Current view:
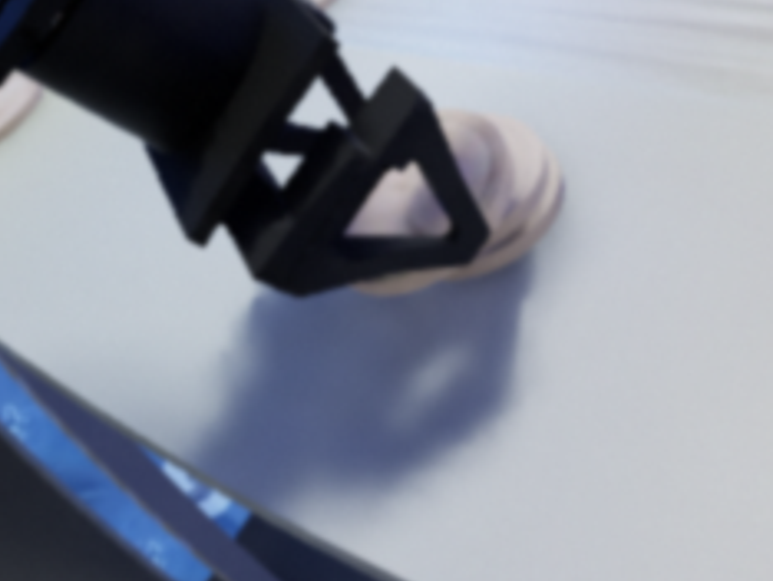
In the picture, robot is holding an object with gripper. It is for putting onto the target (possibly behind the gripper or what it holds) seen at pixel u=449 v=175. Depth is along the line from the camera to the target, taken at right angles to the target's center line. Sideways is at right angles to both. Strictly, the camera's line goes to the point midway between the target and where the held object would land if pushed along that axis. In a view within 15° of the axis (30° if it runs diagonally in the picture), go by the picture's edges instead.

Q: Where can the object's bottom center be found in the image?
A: [418, 204]
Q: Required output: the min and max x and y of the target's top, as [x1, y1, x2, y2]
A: [358, 112, 543, 248]
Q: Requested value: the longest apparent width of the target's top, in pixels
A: 196 px
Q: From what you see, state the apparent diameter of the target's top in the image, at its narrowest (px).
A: 120 px
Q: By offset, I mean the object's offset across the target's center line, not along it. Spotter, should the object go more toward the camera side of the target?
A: No
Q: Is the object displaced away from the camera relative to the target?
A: No
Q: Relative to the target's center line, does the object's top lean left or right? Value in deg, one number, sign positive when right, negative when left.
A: -9
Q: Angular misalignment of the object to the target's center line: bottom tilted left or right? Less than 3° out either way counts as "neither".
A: right
